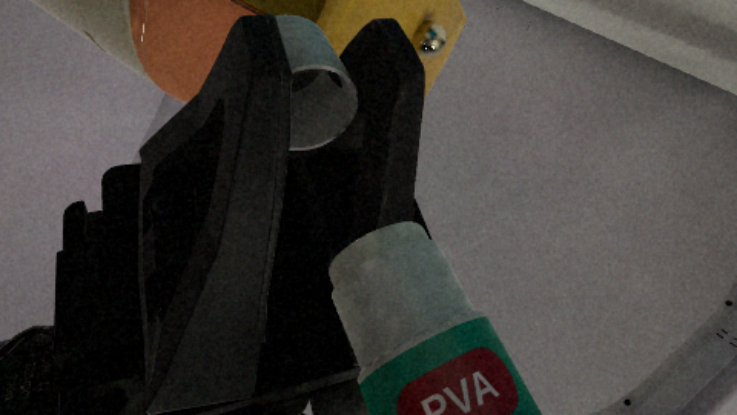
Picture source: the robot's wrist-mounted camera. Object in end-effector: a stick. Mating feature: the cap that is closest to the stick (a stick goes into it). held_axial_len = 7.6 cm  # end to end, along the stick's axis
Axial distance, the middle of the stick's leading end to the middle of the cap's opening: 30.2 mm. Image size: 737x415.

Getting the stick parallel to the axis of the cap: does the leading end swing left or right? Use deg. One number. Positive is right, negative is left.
0.4

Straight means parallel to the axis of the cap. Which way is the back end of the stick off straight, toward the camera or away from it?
Away from the camera, by 15.1°.

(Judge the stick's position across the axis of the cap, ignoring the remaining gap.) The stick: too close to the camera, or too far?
Too far
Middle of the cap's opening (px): (308, 110)
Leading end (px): (375, 248)
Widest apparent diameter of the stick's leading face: 105 px
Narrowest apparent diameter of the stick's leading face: 35 px
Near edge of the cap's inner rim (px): (291, 73)
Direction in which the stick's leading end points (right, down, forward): [-0.42, -0.76, 0.49]
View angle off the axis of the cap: 38.9°
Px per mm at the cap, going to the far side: 4.2
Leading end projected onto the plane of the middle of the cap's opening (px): (319, 128)
